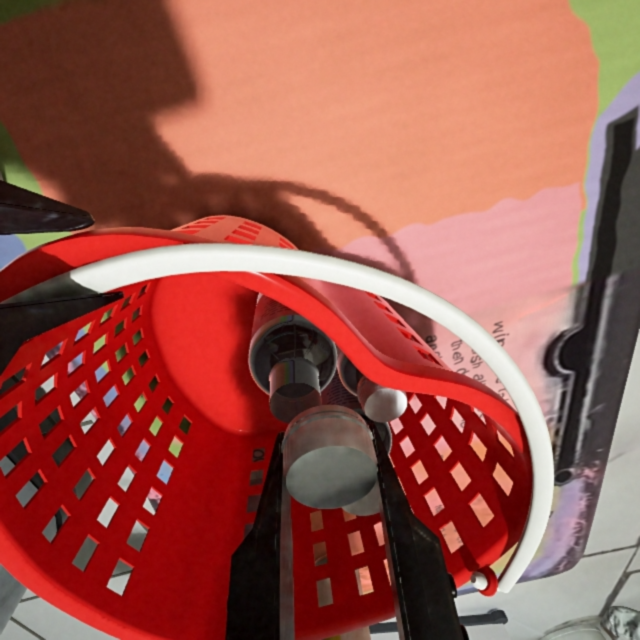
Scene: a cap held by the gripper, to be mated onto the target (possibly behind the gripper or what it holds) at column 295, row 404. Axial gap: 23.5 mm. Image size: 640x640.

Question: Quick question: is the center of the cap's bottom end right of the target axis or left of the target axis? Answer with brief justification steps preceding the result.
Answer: Leading end at (326, 436), target at (295, 404)
Gap along the axis ≈ 23.5 mm
Pushed straight on, it lands at (319, 390)
Its miss has a component of 25.1 px right
Scale that way ≈ 2.58 px/mm
Offset = 25.1 / 2.58 = 9.7 mm
Answer: Right
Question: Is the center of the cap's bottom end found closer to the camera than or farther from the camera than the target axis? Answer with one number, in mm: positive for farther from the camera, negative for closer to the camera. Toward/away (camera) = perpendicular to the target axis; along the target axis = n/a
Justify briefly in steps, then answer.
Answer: Leading end at (326, 436), target at (295, 404)
Gap along the axis ≈ 23.5 mm
Pushed straight on, it lands at (319, 390)
Its miss has a component of 10.6 px closer to the camera
Scale that way ≈ 2.03 px/mm
Offset = 10.6 / 2.03 = 5.2 mm
Answer: -5.2
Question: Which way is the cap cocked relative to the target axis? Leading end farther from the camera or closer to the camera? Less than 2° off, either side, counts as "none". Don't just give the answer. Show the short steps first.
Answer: If it were straight, the cap would be seen about 46° from end-on
It's seen about 46° from end-on
Its tail end leans 46 - 46 = 0°
Answer: none
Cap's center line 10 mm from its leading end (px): (329, 461)
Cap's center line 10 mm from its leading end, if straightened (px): (330, 461)
